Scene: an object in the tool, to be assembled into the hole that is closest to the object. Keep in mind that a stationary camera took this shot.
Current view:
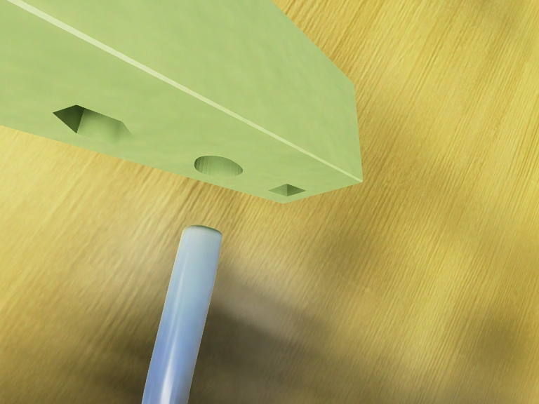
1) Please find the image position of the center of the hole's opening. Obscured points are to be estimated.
(218, 167)

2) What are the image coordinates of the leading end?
(203, 226)

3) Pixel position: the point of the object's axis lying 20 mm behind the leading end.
(191, 283)

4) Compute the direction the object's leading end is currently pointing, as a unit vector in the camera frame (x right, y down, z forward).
[0.12, -0.95, 0.28]

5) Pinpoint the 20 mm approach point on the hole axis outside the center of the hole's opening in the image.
(211, 223)

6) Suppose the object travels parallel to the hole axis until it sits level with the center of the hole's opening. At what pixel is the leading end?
(209, 177)

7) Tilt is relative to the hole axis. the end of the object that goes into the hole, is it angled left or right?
right

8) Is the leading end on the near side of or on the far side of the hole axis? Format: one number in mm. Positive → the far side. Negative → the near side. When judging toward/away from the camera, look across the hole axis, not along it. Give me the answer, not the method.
+10

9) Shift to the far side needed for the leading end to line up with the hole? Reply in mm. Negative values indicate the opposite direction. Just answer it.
-10
